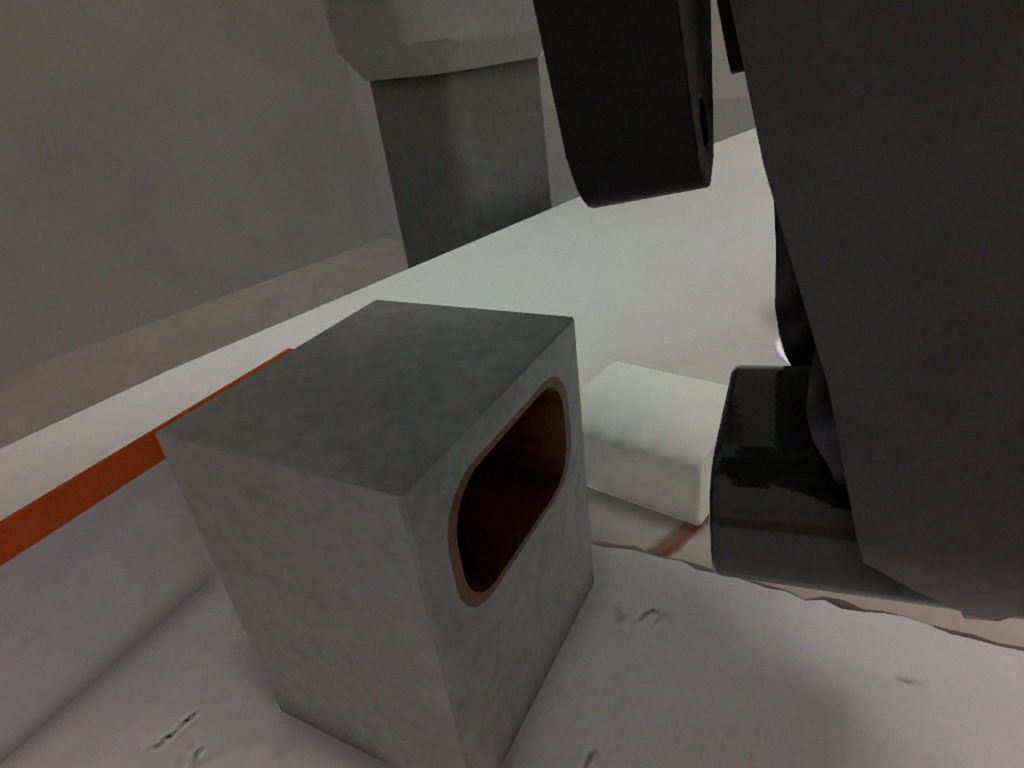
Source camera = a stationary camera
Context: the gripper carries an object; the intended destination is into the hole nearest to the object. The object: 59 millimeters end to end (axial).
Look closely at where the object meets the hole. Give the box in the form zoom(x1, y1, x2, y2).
zoom(280, 188, 860, 768)
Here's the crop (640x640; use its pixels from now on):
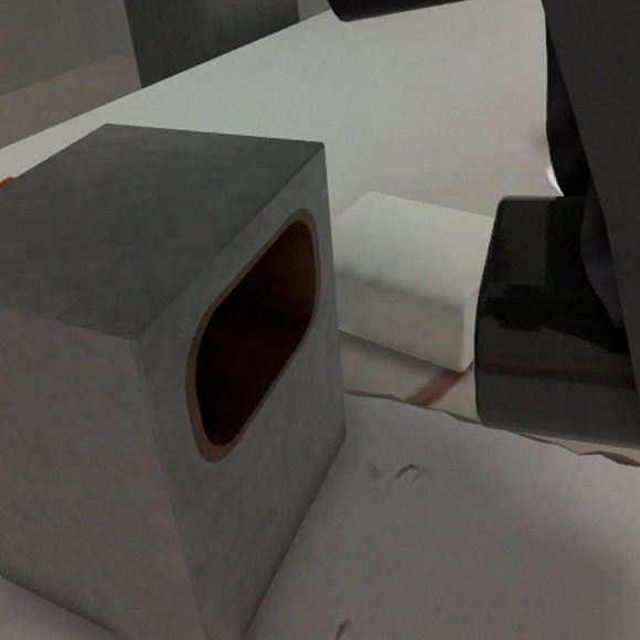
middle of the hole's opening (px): x=265, y=325
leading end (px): x=490, y=301
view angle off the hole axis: 65.4°
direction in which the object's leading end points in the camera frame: [-0.91, -0.03, 0.41]
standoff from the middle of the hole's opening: 32 mm
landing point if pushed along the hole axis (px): x=276, y=263
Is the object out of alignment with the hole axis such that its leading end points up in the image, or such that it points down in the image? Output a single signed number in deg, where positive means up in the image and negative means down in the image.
-6.1
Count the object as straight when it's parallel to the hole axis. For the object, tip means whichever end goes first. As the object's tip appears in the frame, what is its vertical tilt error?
Tip tilted down
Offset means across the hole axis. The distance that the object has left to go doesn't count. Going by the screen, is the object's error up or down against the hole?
The error is up on the screen.
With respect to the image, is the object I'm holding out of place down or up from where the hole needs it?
up
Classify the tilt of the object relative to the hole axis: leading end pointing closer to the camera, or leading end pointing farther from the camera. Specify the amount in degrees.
1.8° closer
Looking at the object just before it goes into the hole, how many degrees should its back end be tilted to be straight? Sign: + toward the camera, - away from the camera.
+1.8°
